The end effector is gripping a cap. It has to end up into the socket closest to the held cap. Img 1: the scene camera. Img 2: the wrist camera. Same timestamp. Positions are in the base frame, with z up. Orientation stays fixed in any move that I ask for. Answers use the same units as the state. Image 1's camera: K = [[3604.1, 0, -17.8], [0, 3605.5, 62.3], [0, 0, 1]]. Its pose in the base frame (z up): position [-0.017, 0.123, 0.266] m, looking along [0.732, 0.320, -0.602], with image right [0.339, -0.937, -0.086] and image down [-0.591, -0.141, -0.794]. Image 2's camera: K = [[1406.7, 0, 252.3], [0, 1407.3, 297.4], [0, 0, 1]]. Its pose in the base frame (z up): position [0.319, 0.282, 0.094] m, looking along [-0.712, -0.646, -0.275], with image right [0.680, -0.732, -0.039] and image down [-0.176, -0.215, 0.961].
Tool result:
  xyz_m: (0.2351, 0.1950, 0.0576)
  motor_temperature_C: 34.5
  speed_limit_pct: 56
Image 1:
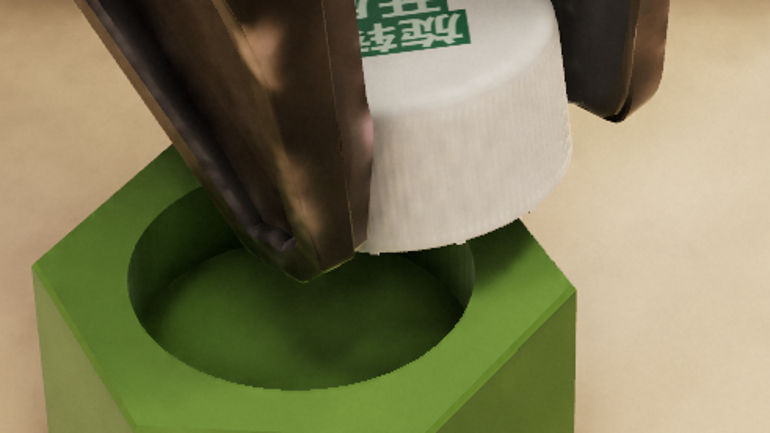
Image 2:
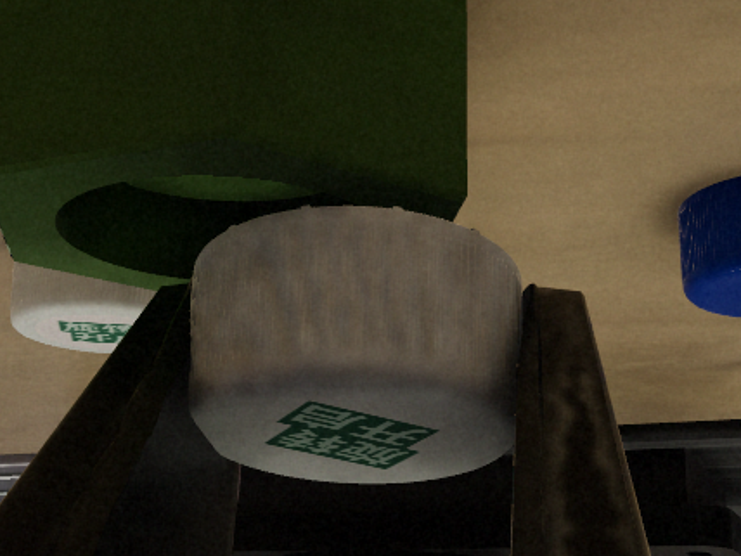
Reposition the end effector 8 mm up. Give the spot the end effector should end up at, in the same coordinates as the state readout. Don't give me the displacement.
(0.2351, 0.1950, 0.0656)

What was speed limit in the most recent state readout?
56%

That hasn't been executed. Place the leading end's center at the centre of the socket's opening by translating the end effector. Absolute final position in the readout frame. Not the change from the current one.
(0.2237, 0.2021, 0.0524)
